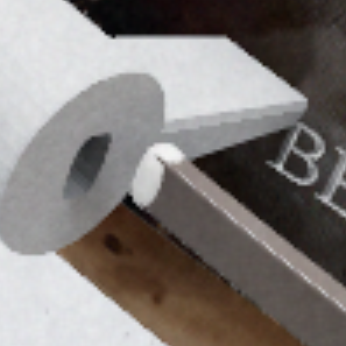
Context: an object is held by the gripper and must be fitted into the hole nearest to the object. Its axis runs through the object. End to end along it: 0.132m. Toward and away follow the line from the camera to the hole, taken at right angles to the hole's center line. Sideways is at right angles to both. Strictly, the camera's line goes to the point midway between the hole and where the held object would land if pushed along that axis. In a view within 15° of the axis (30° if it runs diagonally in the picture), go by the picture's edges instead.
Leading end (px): (146, 167)
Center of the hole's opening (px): (86, 167)
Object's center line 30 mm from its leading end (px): (312, 305)
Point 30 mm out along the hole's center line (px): (239, 302)
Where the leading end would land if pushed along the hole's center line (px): (105, 131)
